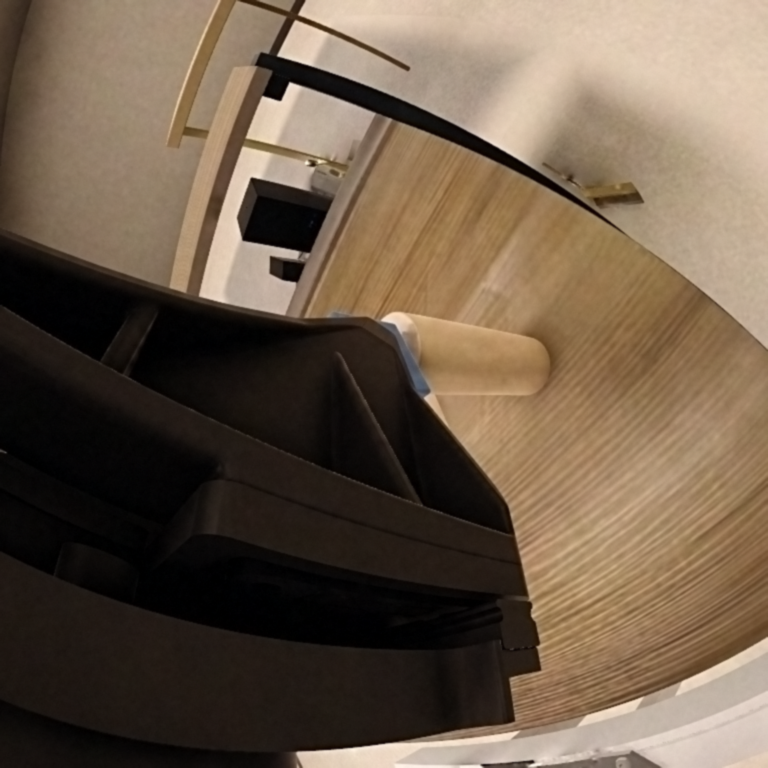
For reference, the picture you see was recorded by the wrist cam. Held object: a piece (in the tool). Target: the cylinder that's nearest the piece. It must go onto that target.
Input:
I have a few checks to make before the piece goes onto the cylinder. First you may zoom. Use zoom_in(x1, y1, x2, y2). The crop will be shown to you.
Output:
zoom_in(280, 250, 500, 470)
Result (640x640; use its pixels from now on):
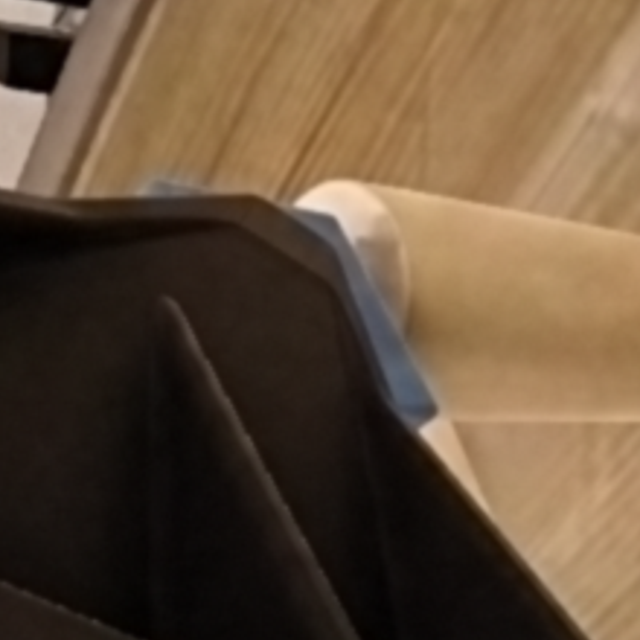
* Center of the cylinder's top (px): (324, 298)
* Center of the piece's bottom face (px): (297, 380)
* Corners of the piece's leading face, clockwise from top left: (174, 352), (335, 210), (444, 413), (260, 543)
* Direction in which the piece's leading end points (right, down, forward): [0.61, 0.01, 0.79]
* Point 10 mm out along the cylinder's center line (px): (257, 292)
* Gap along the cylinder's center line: 0.76 cm
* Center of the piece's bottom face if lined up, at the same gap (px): (274, 294)
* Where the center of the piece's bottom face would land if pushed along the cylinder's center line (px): (347, 382)
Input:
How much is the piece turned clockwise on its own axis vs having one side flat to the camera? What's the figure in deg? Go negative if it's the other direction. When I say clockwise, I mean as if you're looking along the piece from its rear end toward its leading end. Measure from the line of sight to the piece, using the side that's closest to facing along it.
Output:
-34
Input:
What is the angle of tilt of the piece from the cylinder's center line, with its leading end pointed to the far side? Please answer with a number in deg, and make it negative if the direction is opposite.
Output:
+15
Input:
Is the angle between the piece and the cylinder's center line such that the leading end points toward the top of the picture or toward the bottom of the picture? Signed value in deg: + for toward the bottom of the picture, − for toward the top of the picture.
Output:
+1
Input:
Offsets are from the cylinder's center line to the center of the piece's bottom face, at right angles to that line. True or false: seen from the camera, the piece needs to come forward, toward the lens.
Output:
False
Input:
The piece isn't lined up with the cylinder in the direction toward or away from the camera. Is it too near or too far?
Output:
Too near
